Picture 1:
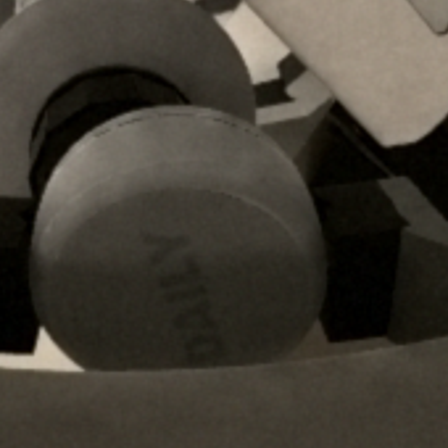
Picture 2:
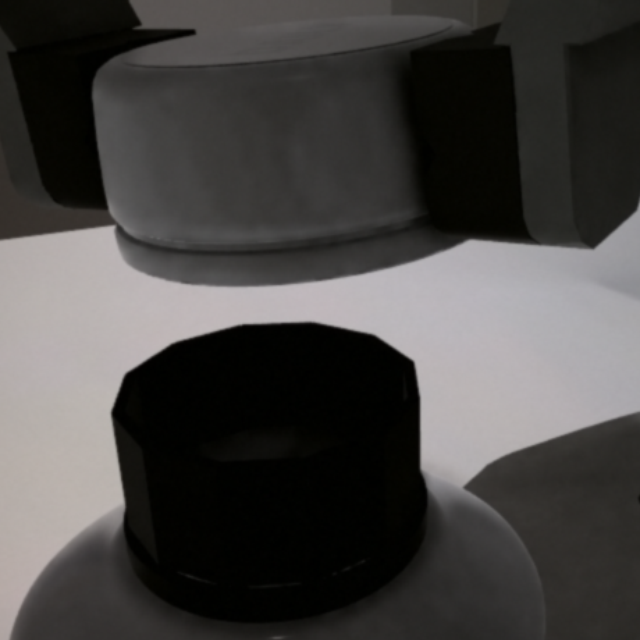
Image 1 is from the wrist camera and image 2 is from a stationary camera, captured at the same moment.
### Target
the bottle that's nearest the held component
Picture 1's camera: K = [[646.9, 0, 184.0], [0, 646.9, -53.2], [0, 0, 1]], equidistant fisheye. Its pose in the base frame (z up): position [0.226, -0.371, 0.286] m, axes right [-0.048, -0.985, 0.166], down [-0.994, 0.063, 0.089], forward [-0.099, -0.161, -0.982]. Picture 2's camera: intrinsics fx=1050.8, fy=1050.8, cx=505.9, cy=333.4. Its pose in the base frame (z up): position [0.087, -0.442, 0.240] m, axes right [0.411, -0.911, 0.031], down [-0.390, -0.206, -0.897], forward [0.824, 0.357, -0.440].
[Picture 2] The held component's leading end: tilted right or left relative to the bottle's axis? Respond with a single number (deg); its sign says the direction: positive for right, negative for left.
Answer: 6
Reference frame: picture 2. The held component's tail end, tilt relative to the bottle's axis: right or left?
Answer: left
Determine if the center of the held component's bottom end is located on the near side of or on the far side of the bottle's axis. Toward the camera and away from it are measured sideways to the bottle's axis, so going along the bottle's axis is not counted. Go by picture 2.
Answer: near side
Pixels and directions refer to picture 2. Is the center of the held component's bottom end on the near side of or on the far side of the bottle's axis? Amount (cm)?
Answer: 0.18 cm to the near side
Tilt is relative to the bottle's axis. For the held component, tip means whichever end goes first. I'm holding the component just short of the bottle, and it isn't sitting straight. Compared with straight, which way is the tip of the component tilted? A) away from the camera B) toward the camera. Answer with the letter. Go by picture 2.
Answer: B
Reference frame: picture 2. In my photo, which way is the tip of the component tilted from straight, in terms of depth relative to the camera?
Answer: Toward the camera
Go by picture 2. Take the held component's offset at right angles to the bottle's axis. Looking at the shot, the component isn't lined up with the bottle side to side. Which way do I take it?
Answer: Left
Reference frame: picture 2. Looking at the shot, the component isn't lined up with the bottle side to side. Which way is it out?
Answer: Right
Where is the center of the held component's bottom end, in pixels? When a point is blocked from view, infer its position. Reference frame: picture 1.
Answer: x=175, y=228
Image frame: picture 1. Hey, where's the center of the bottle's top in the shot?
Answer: x=124, y=187
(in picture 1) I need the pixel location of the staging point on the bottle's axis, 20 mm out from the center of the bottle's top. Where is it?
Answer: x=135, y=244
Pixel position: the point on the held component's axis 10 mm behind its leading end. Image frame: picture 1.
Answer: x=177, y=264
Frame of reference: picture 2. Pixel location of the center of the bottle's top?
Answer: x=270, y=385
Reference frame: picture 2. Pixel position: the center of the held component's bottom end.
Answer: x=318, y=221
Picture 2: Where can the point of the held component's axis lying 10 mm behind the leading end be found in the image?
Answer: x=303, y=127
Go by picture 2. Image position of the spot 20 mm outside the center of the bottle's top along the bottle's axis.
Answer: x=258, y=220
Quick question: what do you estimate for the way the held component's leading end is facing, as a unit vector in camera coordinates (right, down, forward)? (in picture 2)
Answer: [0.08, 0.92, 0.39]
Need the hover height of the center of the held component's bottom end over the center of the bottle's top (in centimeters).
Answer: 2.03
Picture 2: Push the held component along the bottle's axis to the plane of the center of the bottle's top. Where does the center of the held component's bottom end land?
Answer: x=327, y=389
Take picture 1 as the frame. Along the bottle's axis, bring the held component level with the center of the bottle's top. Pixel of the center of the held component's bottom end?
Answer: x=158, y=172
